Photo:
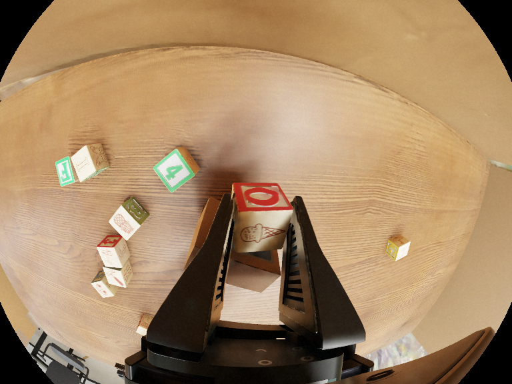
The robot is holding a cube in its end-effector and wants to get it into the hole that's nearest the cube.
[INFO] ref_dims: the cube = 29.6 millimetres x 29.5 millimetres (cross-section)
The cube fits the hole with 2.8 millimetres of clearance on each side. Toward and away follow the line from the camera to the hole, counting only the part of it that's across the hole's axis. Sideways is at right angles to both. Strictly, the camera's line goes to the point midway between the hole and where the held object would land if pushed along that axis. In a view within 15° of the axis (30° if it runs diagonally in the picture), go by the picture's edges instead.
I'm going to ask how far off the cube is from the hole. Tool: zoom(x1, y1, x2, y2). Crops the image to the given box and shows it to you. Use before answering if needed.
zoom(170, 170, 320, 320)
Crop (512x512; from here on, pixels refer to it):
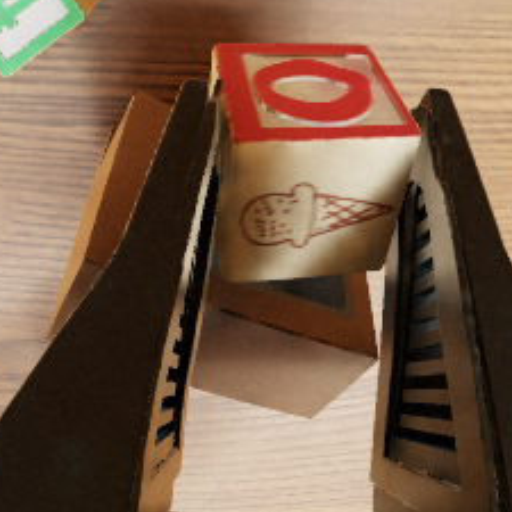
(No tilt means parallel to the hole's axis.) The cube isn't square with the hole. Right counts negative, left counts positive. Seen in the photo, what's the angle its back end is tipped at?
20°
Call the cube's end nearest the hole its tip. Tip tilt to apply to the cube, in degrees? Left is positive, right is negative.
+20°
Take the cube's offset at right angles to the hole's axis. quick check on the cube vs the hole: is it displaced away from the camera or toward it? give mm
toward the camera, 15.2 mm
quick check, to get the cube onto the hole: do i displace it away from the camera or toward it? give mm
away from the camera, 15.2 mm
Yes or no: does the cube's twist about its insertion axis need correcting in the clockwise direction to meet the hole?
Yes
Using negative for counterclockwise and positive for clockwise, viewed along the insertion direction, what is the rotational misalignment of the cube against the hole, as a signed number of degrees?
-10°
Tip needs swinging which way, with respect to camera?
Toward the camera.
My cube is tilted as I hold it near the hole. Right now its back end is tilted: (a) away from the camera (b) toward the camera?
b
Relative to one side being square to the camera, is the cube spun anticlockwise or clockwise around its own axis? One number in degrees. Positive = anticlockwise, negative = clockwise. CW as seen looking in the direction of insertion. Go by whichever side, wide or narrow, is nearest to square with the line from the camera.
+18
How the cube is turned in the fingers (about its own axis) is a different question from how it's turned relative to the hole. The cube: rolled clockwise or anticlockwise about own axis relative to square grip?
Anticlockwise
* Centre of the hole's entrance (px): (273, 228)
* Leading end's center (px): (289, 221)
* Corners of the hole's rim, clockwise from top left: (207, 150), (334, 203), (347, 312), (193, 259)
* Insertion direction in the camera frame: [-0.49, 0.76, 0.43]
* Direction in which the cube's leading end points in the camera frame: [-0.12, 0.86, 0.50]
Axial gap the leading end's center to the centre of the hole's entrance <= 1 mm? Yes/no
No
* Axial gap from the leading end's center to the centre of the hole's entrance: 15.5 mm
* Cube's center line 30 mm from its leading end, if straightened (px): (376, 103)
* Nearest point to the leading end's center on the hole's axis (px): (308, 181)
